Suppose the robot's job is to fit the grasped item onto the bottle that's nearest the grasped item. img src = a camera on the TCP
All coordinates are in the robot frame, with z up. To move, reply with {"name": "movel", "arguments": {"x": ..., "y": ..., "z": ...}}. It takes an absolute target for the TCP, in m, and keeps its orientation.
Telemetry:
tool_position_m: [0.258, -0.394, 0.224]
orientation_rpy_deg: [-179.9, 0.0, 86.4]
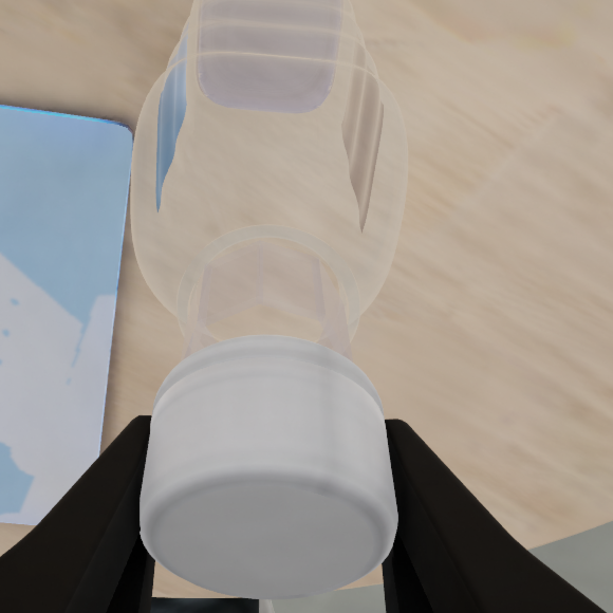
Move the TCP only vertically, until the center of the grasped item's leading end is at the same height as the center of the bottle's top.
{"name": "movel", "arguments": {"x": 0.258, "y": -0.394, "z": 0.215}}
